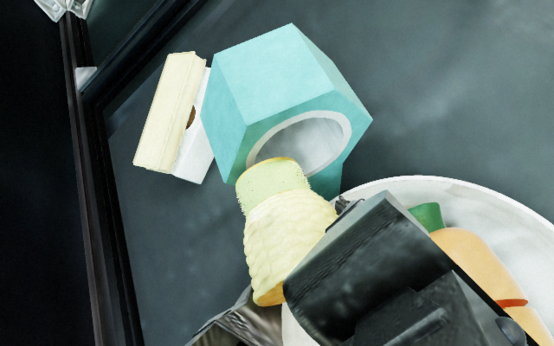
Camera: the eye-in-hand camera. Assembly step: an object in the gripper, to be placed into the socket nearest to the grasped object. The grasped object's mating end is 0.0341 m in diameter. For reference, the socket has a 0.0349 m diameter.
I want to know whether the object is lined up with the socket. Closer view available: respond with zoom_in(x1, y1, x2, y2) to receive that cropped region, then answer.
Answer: zoom_in(100, 40, 350, 290)
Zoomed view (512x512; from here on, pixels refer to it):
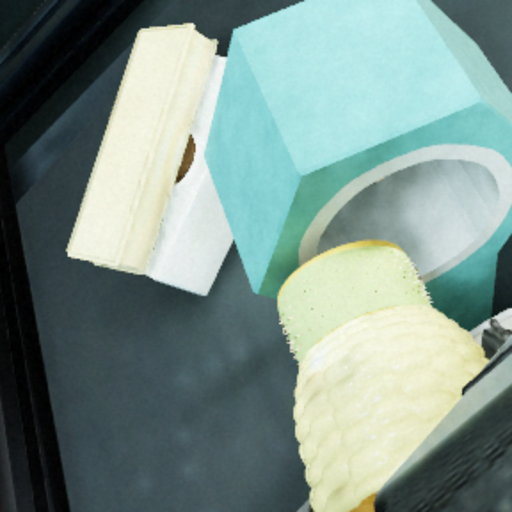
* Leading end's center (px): (341, 281)
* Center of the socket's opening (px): (409, 229)
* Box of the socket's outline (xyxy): [317, 159, 499, 288]
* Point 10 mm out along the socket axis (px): (432, 273)
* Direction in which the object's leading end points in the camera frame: [-0.37, -0.80, 0.47]
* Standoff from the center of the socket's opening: 2.0 mm
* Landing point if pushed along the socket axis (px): (337, 272)
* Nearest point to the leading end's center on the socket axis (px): (414, 238)
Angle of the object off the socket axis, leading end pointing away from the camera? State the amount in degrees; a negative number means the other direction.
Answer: -3.0
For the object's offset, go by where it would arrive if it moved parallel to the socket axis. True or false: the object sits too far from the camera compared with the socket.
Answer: True
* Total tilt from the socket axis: 3.0°
